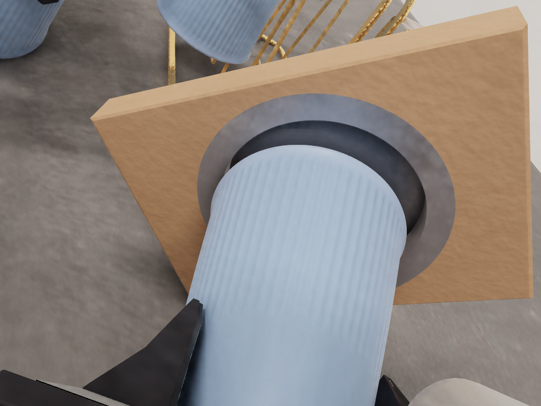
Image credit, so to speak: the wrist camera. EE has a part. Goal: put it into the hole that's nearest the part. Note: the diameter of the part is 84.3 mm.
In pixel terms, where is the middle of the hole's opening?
(319, 211)
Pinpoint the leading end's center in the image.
(305, 228)
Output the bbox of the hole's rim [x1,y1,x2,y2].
[221, 120, 425, 283]
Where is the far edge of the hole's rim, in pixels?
(304, 280)
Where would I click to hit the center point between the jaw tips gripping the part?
(286, 353)
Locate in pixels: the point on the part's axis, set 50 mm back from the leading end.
(285, 317)
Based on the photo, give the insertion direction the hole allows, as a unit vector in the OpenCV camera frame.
[0.20, -0.61, 0.77]
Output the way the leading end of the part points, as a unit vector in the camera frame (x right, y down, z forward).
[0.20, -0.60, 0.78]
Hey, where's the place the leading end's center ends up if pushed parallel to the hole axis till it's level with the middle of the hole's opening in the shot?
(306, 223)
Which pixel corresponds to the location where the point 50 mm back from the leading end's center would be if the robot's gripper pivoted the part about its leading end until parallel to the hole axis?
(285, 319)
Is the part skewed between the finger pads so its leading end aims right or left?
right
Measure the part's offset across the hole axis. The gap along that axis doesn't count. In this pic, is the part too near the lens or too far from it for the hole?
Too far
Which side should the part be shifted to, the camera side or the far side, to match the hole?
The camera side, 8.3 mm.
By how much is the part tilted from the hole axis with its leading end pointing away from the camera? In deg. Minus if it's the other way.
0.8
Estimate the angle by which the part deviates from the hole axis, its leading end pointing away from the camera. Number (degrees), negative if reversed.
0.8
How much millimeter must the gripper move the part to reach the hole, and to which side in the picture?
4.4 mm to the right
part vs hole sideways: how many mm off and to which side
4.4 mm, left
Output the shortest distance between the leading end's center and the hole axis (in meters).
0.0094 m
